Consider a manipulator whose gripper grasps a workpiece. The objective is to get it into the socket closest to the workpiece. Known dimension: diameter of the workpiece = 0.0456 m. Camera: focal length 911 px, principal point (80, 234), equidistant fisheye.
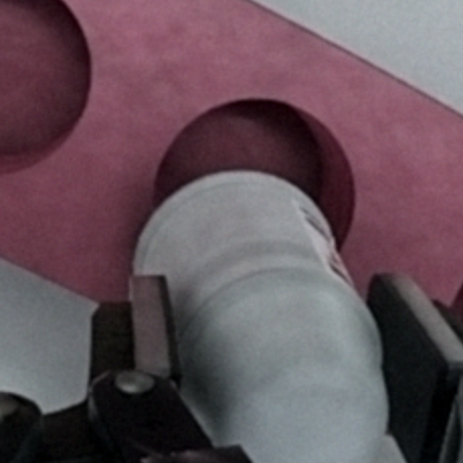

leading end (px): (235, 268)
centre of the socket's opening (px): (255, 201)
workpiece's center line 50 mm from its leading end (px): (278, 373)
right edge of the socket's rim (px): (355, 202)
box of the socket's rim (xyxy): [152, 98, 355, 300]

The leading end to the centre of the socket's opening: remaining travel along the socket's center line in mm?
Unclear when looking along the axis: probably 0 to 14 mm. A look from the side would help.
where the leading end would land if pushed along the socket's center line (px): (229, 256)
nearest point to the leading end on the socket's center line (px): (262, 210)
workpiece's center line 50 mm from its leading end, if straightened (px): (269, 344)

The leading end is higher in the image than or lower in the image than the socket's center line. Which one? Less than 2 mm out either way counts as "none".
lower

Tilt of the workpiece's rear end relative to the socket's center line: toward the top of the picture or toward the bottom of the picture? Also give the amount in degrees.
down, 6°

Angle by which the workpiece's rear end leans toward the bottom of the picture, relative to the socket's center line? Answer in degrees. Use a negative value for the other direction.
6

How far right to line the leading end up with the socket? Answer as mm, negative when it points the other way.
5.6

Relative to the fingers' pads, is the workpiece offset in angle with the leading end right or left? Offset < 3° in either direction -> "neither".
neither
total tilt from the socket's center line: 7°
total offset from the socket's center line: 14.4 mm
